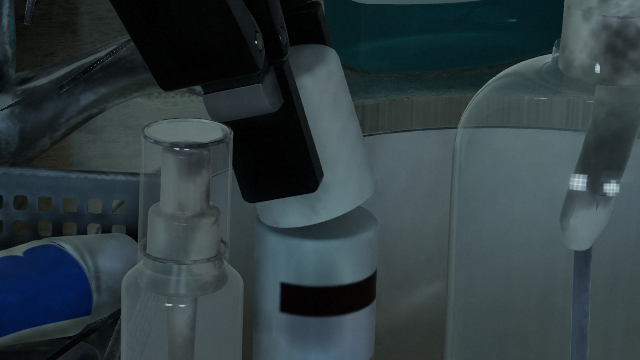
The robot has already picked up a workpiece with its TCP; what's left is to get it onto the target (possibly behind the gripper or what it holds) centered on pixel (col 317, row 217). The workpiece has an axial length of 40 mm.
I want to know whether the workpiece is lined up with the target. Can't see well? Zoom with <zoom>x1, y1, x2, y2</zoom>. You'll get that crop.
<zoom>200, 100, 450, 350</zoom>
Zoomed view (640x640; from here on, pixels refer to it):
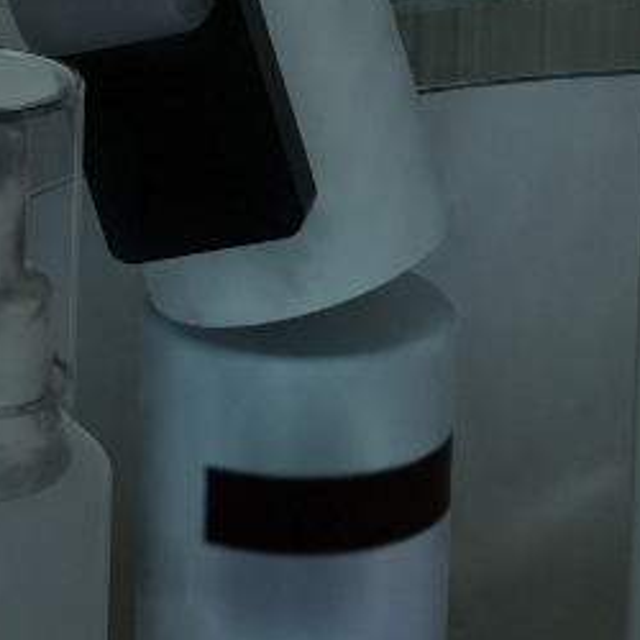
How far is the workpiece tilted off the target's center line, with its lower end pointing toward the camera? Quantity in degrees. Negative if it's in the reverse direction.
-3
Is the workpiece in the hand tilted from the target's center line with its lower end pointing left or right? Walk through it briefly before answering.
Lower end at [303, 253]
10 mm back along its center line: [276, 170]
If it were straight, that would be at [305, 165]
The difference has a component of 28.7 px left
At about 9.3 px/mm, that's 28.7 / 9.3 = 3.1 mm
Its top leans asin(3.1 / 10) = 18° that way, so its lower end points right
Answer: Right
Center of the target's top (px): [300, 299]
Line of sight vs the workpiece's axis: 68 deg
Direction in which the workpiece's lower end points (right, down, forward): [0.28, 0.89, 0.36]
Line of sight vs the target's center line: 70 deg
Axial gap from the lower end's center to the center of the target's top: 5.4 mm
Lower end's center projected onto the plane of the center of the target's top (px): [301, 299]
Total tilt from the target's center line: 18 deg
